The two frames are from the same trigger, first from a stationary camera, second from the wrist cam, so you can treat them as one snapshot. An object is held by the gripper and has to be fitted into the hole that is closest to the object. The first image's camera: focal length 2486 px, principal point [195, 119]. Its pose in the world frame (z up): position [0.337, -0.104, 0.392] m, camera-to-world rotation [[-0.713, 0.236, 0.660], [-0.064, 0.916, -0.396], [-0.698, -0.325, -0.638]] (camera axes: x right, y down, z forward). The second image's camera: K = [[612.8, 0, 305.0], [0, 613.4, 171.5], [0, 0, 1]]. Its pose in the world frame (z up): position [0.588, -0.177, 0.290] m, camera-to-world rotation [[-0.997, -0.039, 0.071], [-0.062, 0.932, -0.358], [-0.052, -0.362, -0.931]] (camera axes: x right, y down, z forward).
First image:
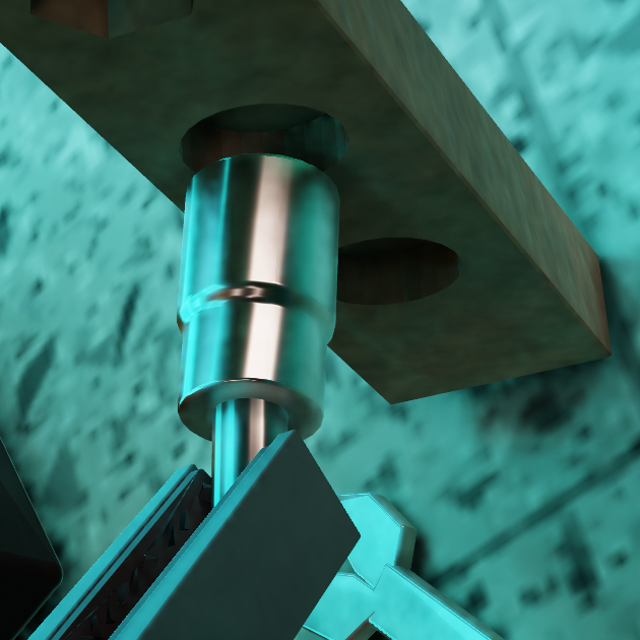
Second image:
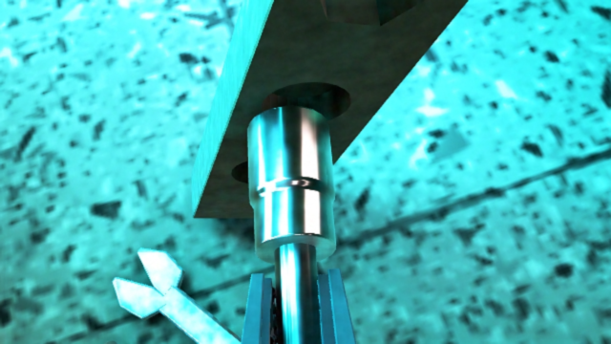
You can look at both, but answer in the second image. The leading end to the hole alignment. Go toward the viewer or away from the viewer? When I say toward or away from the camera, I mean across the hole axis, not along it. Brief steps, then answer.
The second image: leading end at [288, 128], hole at [306, 105]
The first image: leading end at [262, 194], hole at [264, 145]
Let g be the gap along the axis, d the offset away from the second image's camera, and s the offset to the right in the second image
s ≈ -6.5 mm
In the second image it looks 6.8 mm out along the axis: 0.89 g + 0.46 d + 0.01 s = 6.8
In the first image it looks -0.7 mm across the axis (right is positive): 0.64 d + 0.77 s = -0.7
Solving: g = 4.2 mm, d = 6.7 mm
Final answer: toward
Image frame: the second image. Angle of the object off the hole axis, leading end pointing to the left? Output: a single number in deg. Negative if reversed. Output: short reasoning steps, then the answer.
Leading end at [288, 128]
50 mm back along its center line: [297, 277]
If it were straight, that would be at [301, 283]
The difference has a component of 3.2 px to the left
At about 3.51 px/mm, that's 3.2 / 3.51 = 0.9 mm
Its tail end leans asin(0.9 / 50) = 1° that way, so its leading end points to the right
Final answer: -1
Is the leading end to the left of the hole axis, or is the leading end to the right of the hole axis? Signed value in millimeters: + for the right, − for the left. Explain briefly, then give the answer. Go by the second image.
Leading end at [288, 128], hole at [306, 105]
Gap along the axis ≈ 4.3 mm
Pushed straight in, it lands at [287, 116]
Its miss has a component of 20.4 px to the left
Scale that way ≈ 3.15 px/mm
Offset = 20.4 / 3.15 = 6.5 mm
Final answer: -6.5
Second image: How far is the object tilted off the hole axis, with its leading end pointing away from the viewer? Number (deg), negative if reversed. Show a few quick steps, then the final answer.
Leading end at [288, 128]
50 mm back along its center line: [297, 277]
If it were straight, that would be at [301, 283]
The difference has a component of 4.9 px toward the viewer
At about 0.71 px/mm, that's 4.9 / 0.71 = 6.9 mm
Its tail end leans asin(6.9 / 50) = 8° that way, so its leading end points away from the viewer
Final answer: 8
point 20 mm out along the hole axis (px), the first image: [271, 253]
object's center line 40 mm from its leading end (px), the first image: [251, 404]
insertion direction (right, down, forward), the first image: [-0.04, -0.87, 0.49]
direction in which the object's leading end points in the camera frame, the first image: [0.06, -0.82, 0.57]
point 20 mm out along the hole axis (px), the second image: [312, 164]
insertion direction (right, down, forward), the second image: [-0.09, -0.93, 0.37]
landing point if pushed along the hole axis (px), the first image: [261, 172]
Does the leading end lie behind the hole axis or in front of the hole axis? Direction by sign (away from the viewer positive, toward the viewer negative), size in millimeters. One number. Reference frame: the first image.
9.2
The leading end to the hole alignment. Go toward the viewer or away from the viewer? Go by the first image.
toward
